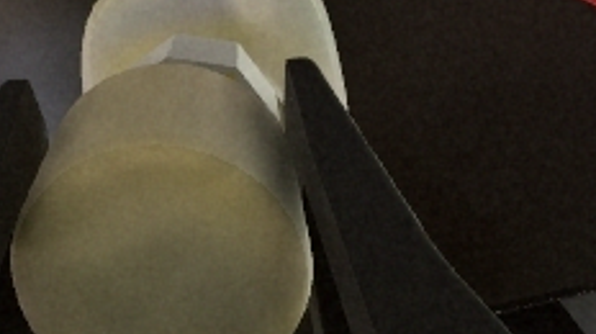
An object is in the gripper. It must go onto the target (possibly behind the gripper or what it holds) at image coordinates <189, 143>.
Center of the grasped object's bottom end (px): [169, 179]
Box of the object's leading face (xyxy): [47, 63, 294, 285]
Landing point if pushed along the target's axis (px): [178, 138]
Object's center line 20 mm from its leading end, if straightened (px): [153, 254]

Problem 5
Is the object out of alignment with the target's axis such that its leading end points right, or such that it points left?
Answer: Left

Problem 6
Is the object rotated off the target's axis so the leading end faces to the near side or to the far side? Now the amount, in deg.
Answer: Near side, 7.2°

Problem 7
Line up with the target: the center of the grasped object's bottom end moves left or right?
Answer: Right
